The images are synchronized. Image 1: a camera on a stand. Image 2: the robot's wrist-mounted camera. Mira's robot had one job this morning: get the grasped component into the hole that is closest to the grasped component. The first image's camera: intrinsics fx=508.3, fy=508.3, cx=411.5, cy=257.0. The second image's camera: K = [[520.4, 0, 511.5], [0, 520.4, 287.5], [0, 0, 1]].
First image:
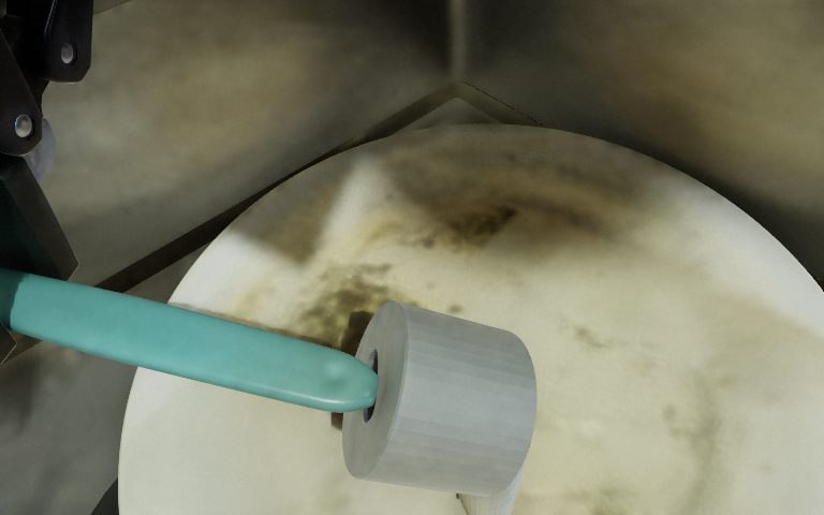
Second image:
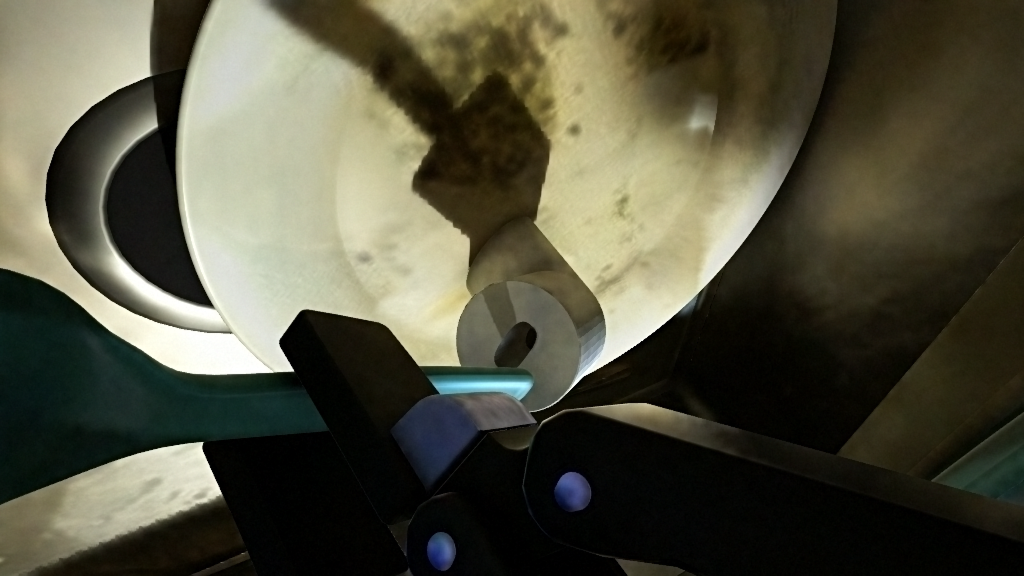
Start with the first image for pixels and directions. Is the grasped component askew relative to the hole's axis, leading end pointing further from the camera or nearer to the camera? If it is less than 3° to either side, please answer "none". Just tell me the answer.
nearer
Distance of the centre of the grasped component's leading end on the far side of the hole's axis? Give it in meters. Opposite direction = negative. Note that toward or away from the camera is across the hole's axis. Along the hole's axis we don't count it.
-0.0136
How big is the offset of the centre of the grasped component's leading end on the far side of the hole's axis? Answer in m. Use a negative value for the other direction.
-0.0136
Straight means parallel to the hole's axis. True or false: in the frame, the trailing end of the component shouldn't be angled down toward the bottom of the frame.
False
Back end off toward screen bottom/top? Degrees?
Toward screen top, 3°
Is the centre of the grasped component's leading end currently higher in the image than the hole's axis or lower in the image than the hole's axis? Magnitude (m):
0.0013 m lower
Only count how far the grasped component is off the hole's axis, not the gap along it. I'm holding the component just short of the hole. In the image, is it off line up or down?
down
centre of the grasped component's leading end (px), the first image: (377, 391)
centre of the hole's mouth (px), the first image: (370, 384)
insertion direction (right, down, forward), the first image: [0.91, 0.27, 0.31]
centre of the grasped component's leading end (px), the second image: (525, 387)
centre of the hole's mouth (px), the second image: (514, 347)
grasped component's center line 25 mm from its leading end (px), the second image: (489, 389)
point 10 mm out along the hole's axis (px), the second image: (503, 354)
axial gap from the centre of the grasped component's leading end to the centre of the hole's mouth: 0.0023 m
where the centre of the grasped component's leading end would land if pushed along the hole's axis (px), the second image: (527, 385)
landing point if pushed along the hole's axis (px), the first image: (386, 393)
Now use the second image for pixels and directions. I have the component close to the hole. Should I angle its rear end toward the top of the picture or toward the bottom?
Bottom
